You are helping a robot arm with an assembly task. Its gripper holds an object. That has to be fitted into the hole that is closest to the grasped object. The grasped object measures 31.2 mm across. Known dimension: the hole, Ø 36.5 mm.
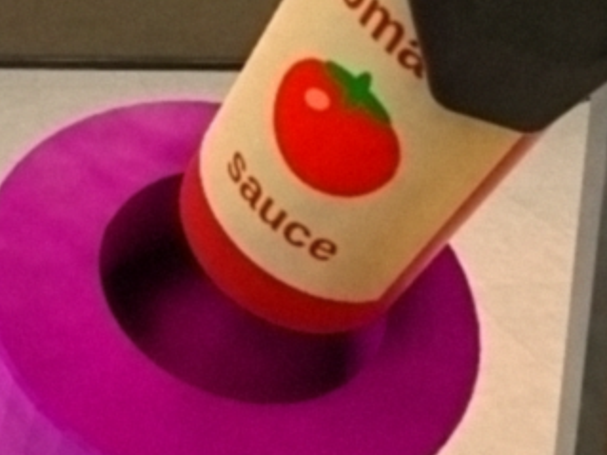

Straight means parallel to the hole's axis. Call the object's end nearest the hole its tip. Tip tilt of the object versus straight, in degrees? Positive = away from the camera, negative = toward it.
+2°
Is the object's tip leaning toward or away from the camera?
It's leaning away from the camera.
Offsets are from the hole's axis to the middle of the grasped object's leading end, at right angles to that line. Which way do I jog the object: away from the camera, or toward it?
toward
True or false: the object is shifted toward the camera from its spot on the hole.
False
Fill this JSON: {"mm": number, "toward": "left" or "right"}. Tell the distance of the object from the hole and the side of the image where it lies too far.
{"mm": 3, "toward": "right"}
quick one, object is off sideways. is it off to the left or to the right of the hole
to the right
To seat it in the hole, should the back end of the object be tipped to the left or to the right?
left
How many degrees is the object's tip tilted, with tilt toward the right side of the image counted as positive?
-8°
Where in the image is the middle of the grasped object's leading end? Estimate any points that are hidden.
(292, 232)
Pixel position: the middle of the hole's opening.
(249, 278)
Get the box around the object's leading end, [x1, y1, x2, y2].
[175, 137, 399, 338]
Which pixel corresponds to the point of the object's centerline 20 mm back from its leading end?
(362, 137)
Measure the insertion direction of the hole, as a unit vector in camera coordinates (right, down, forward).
[-0.38, 0.63, 0.67]
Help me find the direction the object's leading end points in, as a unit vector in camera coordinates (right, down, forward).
[-0.49, 0.55, 0.67]
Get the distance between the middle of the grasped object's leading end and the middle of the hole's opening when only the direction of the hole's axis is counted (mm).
2
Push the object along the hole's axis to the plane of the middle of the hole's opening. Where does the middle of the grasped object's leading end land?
(287, 244)
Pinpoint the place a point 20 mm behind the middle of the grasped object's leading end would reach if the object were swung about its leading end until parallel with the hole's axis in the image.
(343, 123)
